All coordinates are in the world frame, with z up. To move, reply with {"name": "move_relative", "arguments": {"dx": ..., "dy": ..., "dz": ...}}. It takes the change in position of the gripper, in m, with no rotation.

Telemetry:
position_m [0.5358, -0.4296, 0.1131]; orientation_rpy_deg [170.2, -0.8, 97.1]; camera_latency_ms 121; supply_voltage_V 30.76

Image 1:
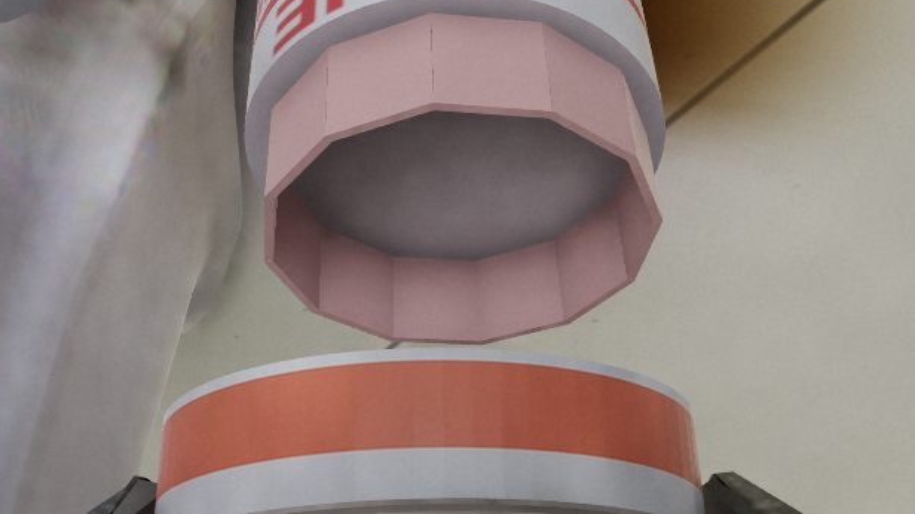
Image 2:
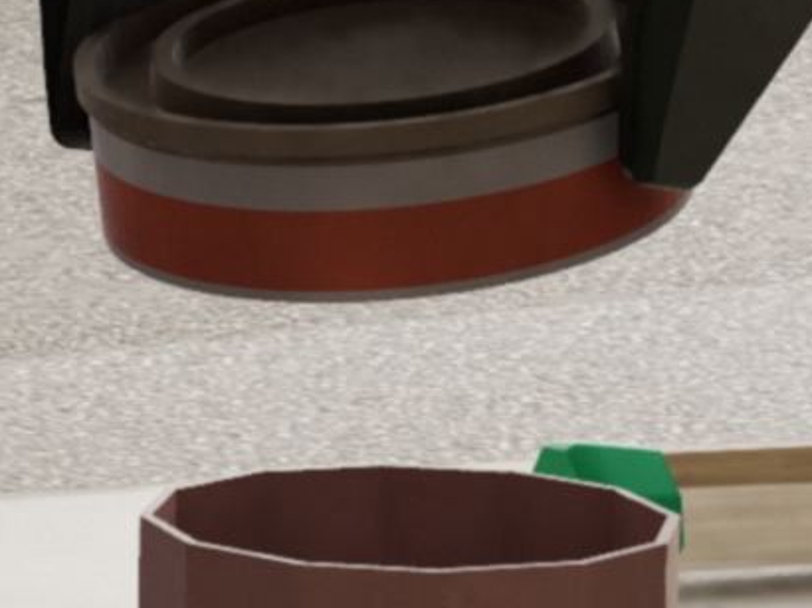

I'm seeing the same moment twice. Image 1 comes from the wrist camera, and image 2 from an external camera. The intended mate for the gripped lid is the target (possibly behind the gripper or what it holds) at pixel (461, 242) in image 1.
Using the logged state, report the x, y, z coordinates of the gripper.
[0.5358, -0.4296, 0.1131]
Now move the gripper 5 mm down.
{"name": "move_relative", "arguments": {"dx": 0.0000, "dy": 0.0000, "dz": -0.0050}}
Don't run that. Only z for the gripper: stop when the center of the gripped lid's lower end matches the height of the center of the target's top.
{"name": "move_relative", "arguments": {"dx": 0.0000, "dy": 0.0000, "dz": -0.0348}}
